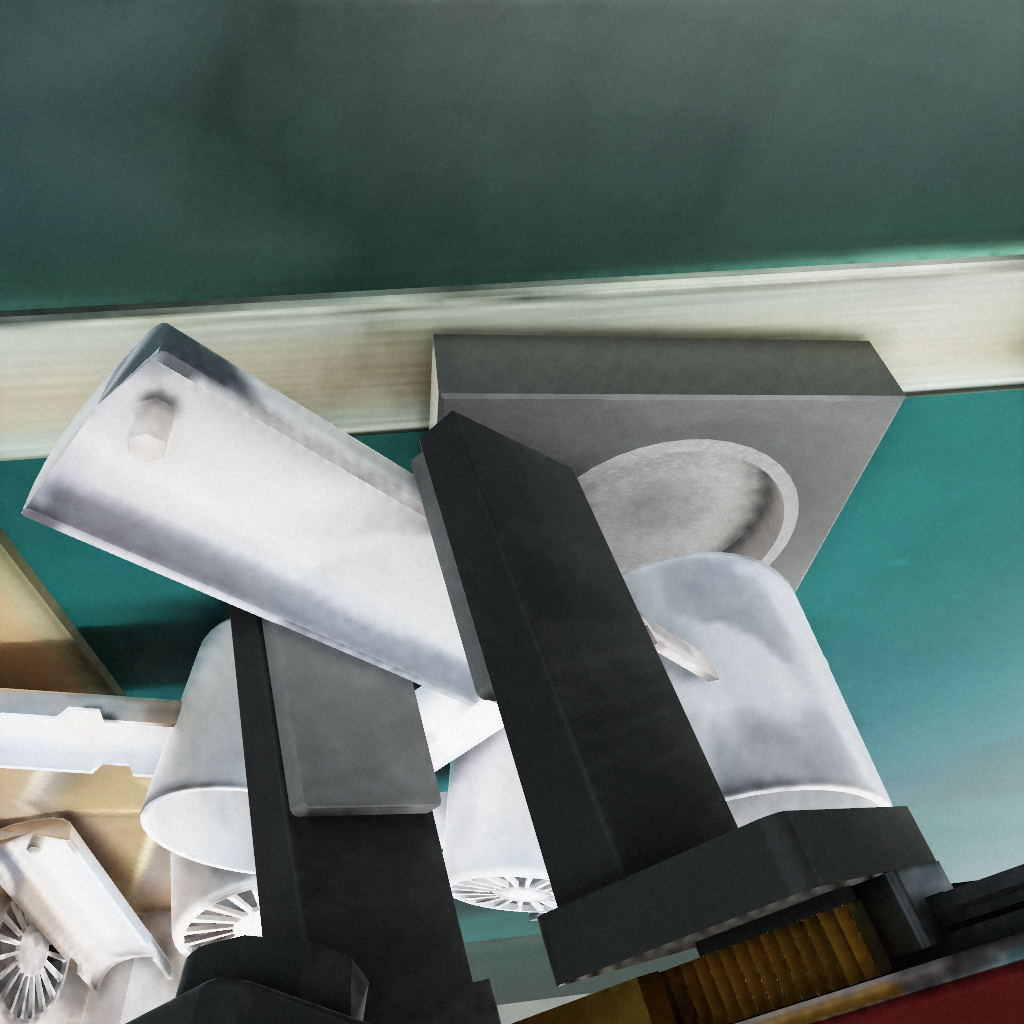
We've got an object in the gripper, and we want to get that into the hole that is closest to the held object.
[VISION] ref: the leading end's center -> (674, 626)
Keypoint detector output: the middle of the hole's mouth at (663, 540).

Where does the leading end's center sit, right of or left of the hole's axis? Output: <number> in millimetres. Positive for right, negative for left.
-3.3
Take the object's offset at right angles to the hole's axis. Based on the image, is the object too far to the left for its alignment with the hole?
Yes
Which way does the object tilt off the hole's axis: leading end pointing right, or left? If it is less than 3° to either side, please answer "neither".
neither
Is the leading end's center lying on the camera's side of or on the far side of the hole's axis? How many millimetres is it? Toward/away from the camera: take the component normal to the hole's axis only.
far side, 3.6 mm
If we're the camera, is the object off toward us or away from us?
away from us
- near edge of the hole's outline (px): (639, 459)
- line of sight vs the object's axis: 56.8°
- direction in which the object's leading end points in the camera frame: [-0.12, -0.72, 0.68]
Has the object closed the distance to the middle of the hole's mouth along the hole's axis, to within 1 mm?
no
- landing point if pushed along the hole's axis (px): (652, 552)
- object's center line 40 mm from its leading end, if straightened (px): (723, 789)
